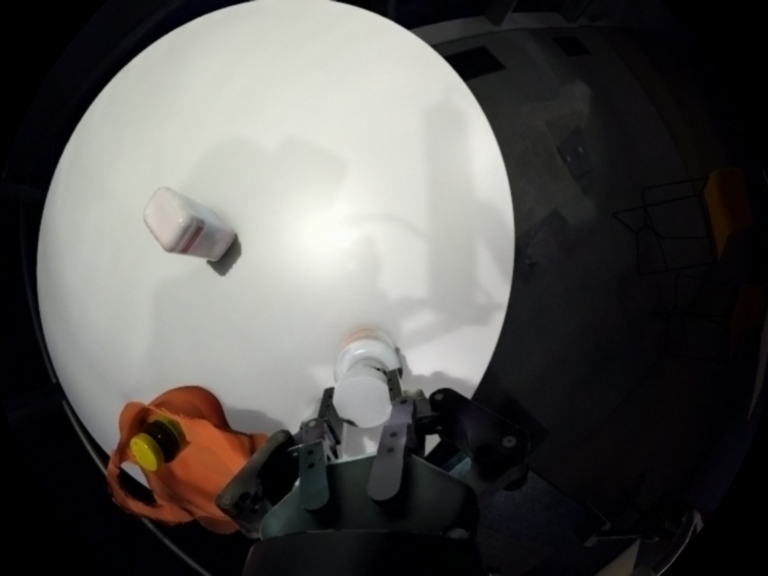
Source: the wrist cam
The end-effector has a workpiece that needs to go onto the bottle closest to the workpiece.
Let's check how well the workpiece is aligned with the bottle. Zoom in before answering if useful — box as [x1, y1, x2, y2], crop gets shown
[320, 330, 430, 440]
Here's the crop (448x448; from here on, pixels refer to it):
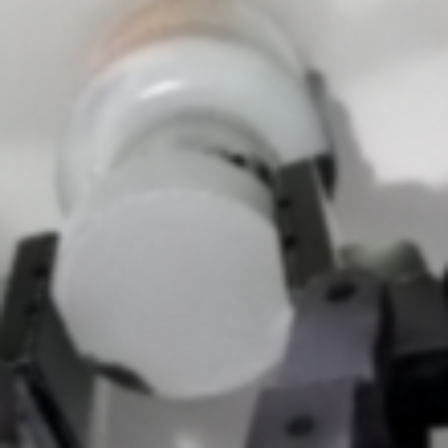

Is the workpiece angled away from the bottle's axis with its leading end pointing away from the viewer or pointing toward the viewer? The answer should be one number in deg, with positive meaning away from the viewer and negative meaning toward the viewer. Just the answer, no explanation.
-9

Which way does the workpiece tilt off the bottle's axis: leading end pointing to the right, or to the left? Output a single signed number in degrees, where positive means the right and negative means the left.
0

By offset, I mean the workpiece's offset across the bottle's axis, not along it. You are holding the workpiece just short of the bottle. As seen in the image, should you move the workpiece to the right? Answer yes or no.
Yes

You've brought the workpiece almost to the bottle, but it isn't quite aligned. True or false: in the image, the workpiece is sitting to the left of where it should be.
True
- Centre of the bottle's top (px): (197, 220)
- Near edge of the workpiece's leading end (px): (178, 150)
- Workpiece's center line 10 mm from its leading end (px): (179, 279)
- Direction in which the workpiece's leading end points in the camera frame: [-0.06, -0.18, 0.98]
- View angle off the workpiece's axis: 32°
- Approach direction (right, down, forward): [-0.06, -0.01, 1.00]
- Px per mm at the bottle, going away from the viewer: 5.2
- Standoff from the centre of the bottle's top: 13.8 mm
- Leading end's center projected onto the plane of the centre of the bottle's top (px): (180, 218)
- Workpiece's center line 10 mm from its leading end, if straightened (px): (179, 270)
